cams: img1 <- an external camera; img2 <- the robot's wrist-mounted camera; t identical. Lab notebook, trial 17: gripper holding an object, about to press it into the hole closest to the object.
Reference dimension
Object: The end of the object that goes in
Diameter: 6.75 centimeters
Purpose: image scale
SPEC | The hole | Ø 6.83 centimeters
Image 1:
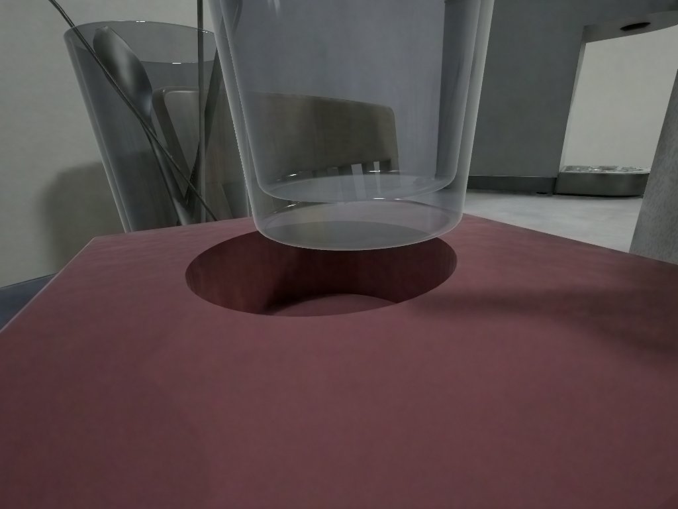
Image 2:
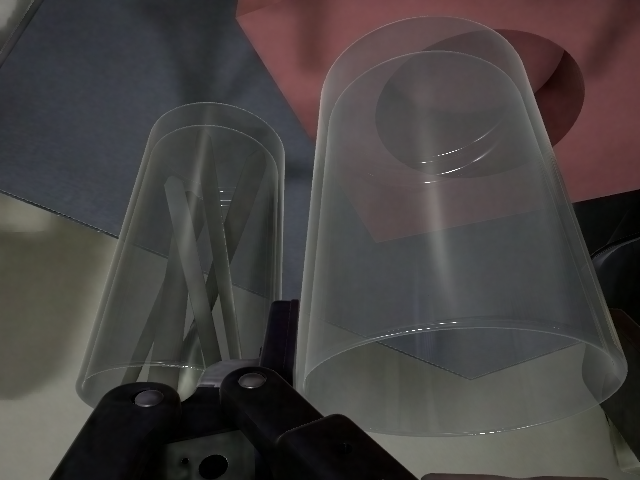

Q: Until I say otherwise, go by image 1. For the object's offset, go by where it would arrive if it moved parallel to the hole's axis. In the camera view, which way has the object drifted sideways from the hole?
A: To the right

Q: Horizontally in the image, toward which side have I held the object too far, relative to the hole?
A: The right.

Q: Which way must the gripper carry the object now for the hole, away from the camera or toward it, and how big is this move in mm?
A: Toward the camera, 20.7 mm.

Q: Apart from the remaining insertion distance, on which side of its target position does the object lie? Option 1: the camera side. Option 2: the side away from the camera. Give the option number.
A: 2
